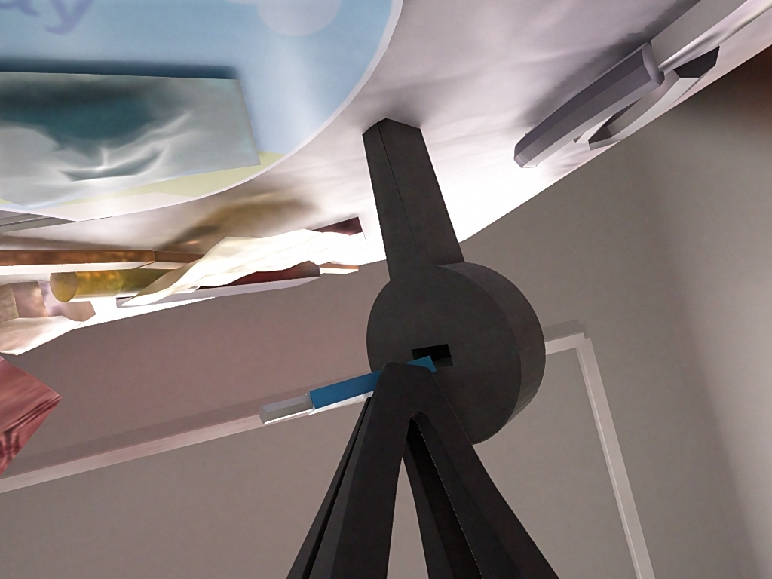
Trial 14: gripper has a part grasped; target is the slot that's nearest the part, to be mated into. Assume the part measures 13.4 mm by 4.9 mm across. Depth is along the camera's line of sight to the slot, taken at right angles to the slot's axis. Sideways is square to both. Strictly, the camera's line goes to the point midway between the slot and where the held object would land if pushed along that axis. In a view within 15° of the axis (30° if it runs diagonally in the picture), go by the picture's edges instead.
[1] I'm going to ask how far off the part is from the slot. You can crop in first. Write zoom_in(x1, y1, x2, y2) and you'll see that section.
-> zoom_in(230, 279, 530, 579)
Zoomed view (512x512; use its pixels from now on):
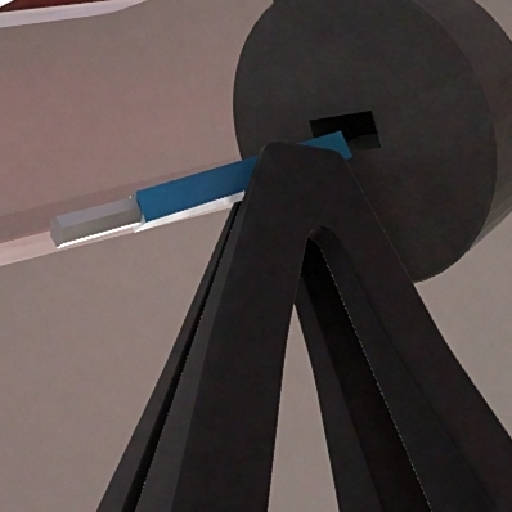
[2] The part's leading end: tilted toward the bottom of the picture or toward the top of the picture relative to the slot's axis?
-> Down
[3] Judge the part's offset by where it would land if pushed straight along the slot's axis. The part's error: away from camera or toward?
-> Toward the camera.
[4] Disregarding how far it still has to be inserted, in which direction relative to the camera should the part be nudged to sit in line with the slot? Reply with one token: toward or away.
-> away
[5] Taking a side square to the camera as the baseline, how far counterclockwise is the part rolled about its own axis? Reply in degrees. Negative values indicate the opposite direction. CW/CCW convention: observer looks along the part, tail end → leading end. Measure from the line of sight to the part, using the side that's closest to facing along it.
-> 9
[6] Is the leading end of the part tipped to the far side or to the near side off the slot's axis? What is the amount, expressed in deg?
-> Near side, 11°
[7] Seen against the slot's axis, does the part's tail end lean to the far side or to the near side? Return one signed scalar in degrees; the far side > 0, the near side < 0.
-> 11
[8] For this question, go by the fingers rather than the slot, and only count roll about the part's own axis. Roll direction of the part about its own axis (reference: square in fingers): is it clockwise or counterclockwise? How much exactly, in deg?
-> Clockwise, 1°
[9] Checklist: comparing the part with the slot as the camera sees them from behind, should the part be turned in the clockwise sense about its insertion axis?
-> Yes
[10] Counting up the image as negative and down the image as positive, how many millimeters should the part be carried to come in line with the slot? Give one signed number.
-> -3 mm
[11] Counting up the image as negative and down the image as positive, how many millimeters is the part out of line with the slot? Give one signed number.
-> +3 mm
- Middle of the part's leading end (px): (331, 154)
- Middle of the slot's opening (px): (343, 133)
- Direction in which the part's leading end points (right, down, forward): [0.80, -0.10, 0.60]
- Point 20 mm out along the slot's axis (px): (280, 161)
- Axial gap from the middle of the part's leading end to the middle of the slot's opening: 10 mm
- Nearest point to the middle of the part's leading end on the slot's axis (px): (314, 146)
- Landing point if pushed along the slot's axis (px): (360, 140)
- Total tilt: 12°
